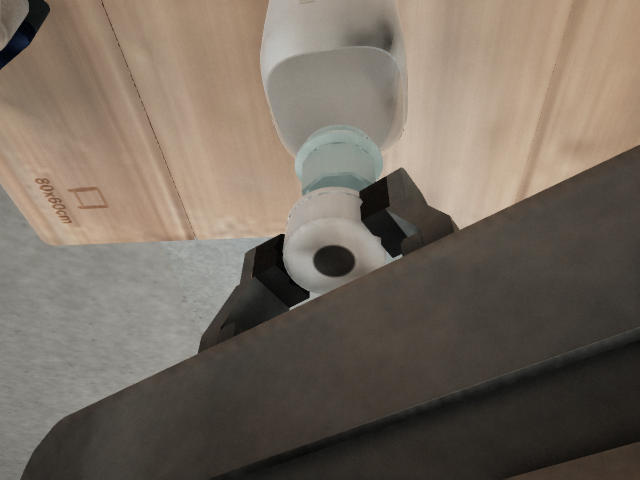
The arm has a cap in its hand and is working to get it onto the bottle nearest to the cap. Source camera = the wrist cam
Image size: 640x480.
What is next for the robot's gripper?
Tilt the cap's tail end 12 degrees farther from the camera, pivoting on its leading end. Move the cap 1.7 mm right and 2.7 mm closer to the camera. Then guide it straight on.

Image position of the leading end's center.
(335, 226)

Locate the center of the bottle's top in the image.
(339, 199)

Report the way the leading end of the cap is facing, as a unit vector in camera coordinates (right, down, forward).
[0.04, -0.63, 0.78]

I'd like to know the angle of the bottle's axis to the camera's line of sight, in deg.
47 degrees

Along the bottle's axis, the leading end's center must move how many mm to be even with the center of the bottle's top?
9.6 mm

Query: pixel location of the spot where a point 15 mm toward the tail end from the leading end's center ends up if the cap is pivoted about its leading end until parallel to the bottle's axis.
(336, 263)

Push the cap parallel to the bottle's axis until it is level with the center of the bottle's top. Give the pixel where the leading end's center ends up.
(334, 204)
